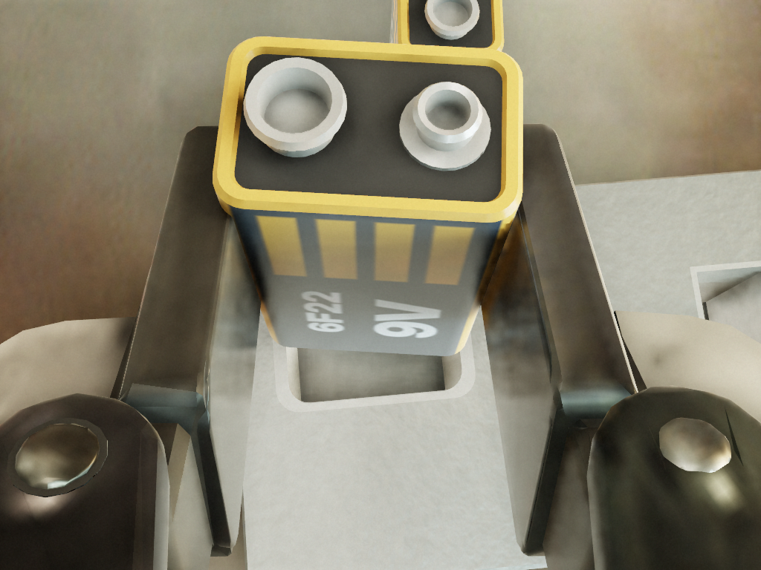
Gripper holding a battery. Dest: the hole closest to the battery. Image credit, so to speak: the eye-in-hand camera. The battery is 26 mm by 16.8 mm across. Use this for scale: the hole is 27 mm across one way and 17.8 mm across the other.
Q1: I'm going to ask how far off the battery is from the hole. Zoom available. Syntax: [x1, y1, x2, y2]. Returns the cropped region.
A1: [200, 70, 640, 510]
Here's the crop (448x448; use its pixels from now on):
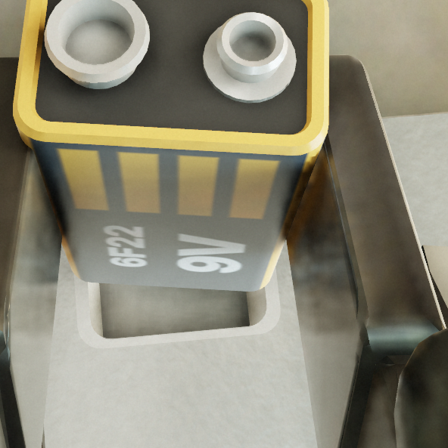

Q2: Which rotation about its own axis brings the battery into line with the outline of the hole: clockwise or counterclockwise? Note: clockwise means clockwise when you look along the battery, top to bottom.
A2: counterclockwise

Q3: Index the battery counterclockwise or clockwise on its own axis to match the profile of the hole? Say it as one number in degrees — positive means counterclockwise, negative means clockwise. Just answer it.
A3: 9

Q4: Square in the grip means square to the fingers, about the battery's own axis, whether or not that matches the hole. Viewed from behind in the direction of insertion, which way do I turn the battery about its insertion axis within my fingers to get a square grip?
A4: Anticlockwise

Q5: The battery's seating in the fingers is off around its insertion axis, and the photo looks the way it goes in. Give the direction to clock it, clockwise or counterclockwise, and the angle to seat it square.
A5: counterclockwise, 4°

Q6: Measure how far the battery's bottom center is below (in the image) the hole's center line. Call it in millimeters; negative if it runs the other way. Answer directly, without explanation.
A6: -2.7

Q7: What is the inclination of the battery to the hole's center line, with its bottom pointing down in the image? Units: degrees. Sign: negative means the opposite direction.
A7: 6

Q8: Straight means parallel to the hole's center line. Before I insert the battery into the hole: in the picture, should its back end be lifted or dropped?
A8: Dropped

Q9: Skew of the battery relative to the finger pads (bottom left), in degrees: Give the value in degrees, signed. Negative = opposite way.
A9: -1
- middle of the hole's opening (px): (175, 274)
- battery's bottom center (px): (173, 226)
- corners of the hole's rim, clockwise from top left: (83, 226), (256, 211), (269, 324), (91, 340)
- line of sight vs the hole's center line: 9 degrees
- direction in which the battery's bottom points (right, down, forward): [-0.01, 0.33, 0.94]

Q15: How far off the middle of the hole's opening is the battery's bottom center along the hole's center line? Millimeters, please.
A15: Unclear from nearly end-on: probably 17 to 31 mm. A side view would settle it.
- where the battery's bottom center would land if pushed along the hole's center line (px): (172, 257)
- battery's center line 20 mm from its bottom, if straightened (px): (175, 186)
